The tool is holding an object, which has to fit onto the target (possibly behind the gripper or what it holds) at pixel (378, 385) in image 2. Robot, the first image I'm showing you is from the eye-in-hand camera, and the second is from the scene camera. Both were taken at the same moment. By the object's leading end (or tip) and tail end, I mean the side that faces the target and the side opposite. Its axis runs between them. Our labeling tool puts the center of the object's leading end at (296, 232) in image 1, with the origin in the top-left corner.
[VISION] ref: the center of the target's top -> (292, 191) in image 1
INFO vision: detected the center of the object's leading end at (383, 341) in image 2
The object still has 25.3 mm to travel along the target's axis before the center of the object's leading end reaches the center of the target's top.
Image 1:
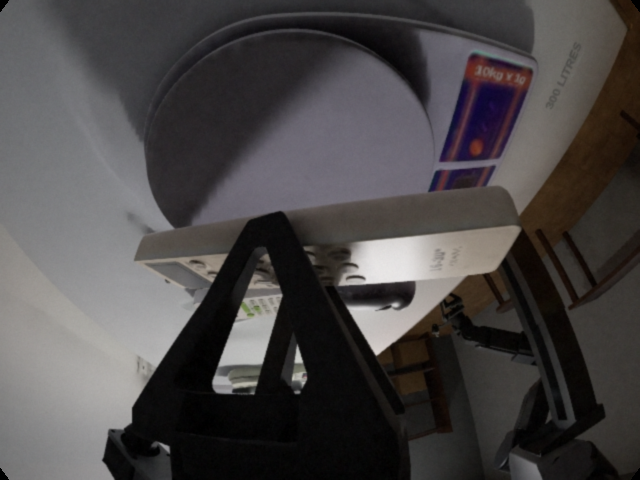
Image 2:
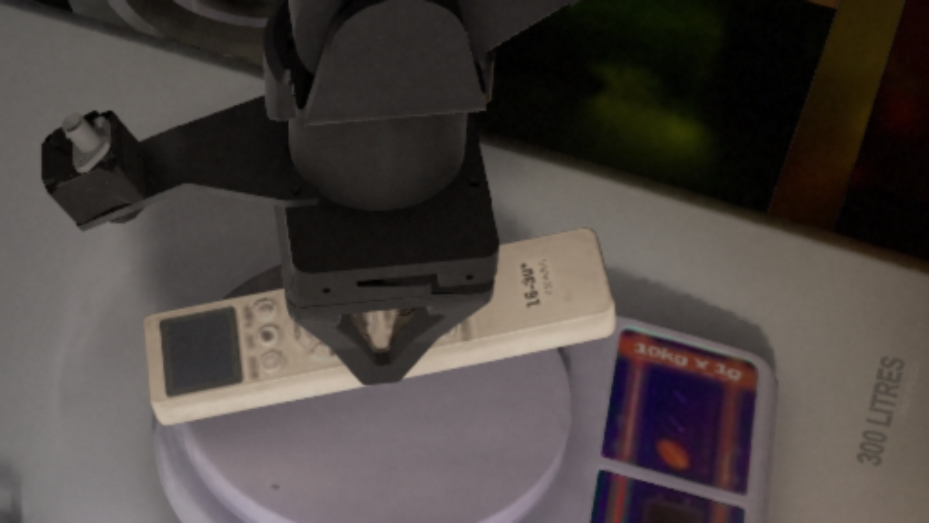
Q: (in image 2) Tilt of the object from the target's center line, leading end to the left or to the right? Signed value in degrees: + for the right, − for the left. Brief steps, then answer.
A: Leading end at (383, 341)
10 mm back along its center line: (379, 326)
If it were straight, that would be at (384, 322)
The difference has a component of 5.5 px to the left
At about 2.8 px/mm, that's 5.5 / 2.8 = 2.0 mm
Its tail end leans asin(2.0 / 10) = 12° that way, so its leading end points to the right
=> 12
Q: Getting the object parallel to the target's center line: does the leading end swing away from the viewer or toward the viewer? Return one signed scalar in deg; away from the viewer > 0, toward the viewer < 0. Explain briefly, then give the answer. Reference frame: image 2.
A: Leading end at (383, 341)
10 mm back along its center line: (379, 326)
If it were straight, that would be at (384, 322)
The difference has a component of 3.1 px toward the viewer
At about 2.03 px/mm, that's 3.1 / 2.03 = 1.5 mm
Its tail end leans asin(1.5 / 10) = 9° that way, so its leading end points away from the viewer
=> -9
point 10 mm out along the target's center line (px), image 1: (293, 205)
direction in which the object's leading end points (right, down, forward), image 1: [0.06, -0.88, 0.48]
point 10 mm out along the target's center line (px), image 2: (379, 367)
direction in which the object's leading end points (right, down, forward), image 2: [0.11, 0.60, 0.79]
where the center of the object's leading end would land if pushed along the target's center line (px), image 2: (378, 388)
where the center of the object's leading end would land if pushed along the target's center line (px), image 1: (293, 193)
